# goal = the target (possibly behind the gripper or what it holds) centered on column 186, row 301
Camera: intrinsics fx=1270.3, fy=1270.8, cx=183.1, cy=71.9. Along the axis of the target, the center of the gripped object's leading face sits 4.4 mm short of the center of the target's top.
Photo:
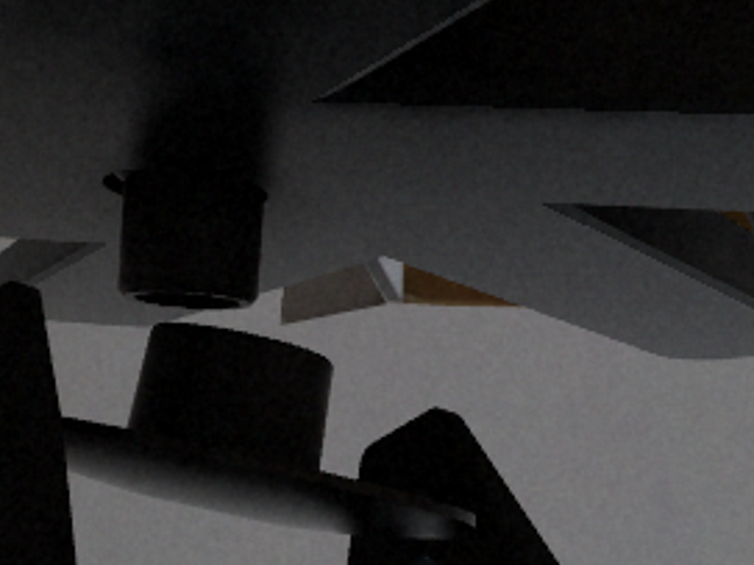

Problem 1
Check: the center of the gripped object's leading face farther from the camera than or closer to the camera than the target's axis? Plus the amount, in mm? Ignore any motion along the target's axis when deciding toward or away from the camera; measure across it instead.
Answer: Unclear from this view: somewhere between 6 mm closer and 4 mm farther. A closer look or another angle would help.

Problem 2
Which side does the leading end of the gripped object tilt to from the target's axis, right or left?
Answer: Right

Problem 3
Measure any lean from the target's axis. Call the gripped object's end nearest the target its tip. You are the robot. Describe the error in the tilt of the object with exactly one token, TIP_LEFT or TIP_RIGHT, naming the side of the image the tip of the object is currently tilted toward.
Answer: TIP_RIGHT

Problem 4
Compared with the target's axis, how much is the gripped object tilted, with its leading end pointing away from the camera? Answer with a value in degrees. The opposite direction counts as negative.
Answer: +2

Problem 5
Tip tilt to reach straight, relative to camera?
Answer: 2° toward the camera.

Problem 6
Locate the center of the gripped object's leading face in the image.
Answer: (242, 344)

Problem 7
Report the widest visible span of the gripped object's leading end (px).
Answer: 187

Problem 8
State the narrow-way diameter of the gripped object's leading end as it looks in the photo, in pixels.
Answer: 26

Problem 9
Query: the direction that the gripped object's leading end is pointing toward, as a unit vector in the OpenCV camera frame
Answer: [0.21, -0.92, 0.32]

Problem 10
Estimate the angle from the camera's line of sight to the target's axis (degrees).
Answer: 83
